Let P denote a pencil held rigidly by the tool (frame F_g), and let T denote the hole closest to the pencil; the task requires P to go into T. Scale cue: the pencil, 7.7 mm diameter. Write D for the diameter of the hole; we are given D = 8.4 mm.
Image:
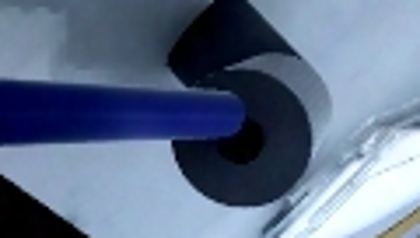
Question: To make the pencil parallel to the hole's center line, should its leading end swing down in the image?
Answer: no
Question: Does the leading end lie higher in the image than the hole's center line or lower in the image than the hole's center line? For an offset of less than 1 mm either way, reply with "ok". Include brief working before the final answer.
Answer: Leading end at (230, 114), hole at (239, 139)
Gap along the axis ≈ 5.0 mm
Pushed straight in, it lands at (236, 110)
Its miss has a component of 29.3 px up in the image
Scale that way ≈ 5.69 px/mm
Offset = 29.3 / 5.69 = 5.1 mm
=> higher
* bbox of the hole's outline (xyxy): [215, 116, 263, 163]
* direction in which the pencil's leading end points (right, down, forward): [0.62, -0.03, 0.79]
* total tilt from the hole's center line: 19°
